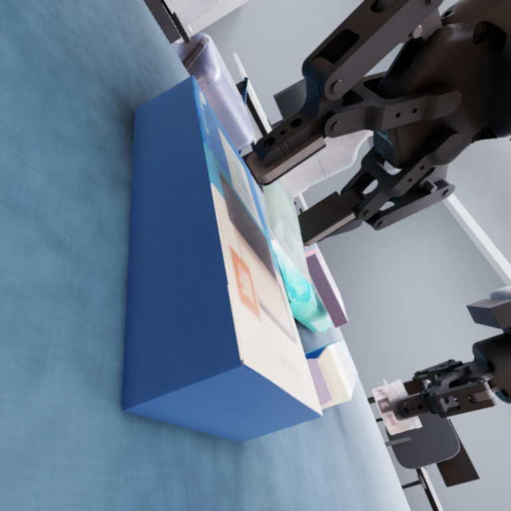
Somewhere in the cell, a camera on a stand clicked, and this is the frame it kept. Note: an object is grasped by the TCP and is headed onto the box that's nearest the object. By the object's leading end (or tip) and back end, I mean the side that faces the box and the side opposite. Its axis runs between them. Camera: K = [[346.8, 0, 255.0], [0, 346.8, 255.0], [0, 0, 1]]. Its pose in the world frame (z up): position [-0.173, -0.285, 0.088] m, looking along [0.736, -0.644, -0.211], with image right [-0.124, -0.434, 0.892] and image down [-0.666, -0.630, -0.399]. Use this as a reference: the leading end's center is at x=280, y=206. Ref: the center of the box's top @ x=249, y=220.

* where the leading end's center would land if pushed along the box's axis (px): x=249, y=220
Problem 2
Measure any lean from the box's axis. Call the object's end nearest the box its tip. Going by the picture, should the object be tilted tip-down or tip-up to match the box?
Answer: tip-down
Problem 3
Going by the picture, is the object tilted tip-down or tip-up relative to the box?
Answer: tip-up
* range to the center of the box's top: 21.2 cm
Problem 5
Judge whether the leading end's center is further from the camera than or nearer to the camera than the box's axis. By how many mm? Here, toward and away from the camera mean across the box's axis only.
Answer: Unclear from this view: probably between 7.0 mm nearer and 7.0 mm further. A closer look or another angle would help.
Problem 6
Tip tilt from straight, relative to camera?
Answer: 7° away from the camera.
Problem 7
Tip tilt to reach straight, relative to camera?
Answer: 7° toward the camera.
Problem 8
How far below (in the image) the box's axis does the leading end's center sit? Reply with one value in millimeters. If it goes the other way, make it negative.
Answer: 0.0
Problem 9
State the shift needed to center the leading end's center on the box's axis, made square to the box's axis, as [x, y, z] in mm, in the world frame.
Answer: [0.9, -0.6, 0.0]
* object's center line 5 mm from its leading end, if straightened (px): x=288, y=202
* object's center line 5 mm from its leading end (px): x=288, y=202
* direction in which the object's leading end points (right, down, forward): [-0.88, 0.34, 0.33]
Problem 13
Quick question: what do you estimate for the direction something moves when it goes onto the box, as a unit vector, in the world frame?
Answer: [0.00, 0.00, -1.00]
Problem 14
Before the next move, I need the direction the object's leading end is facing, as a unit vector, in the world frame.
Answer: [0.12, -0.04, -0.99]
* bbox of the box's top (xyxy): [192, 73, 324, 415]
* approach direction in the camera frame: [-0.89, 0.40, 0.21]
